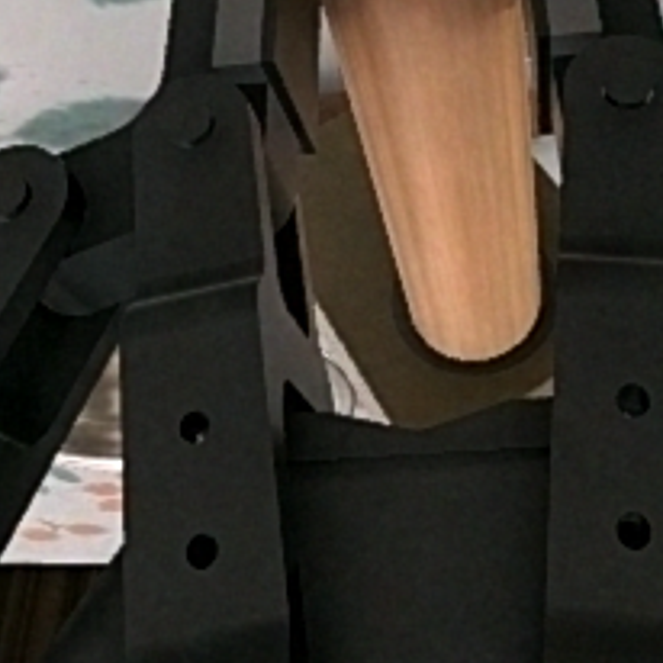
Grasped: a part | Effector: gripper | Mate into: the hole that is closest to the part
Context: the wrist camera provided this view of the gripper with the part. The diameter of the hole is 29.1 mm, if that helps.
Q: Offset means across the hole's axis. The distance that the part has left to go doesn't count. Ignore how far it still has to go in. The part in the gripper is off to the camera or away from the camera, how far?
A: To the camera, 2.7 mm.
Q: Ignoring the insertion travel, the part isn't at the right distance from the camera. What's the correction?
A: Move it farther from the camera.
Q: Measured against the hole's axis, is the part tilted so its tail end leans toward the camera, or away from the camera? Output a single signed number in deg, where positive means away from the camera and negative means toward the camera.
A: +2
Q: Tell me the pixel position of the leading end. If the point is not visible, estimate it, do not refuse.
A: (474, 299)
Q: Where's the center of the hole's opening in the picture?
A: (474, 293)
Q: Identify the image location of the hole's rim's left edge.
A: (404, 305)
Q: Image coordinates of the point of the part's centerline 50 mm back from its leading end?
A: (449, 157)
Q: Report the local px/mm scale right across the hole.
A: 4.9
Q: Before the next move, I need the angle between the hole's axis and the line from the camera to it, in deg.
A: 26°
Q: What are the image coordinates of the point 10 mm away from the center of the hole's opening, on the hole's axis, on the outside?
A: (470, 270)
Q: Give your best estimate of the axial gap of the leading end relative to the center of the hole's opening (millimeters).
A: 2.8 mm
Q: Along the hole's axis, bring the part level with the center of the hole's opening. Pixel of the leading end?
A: (475, 305)
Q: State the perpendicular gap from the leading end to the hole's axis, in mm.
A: 2.7 mm
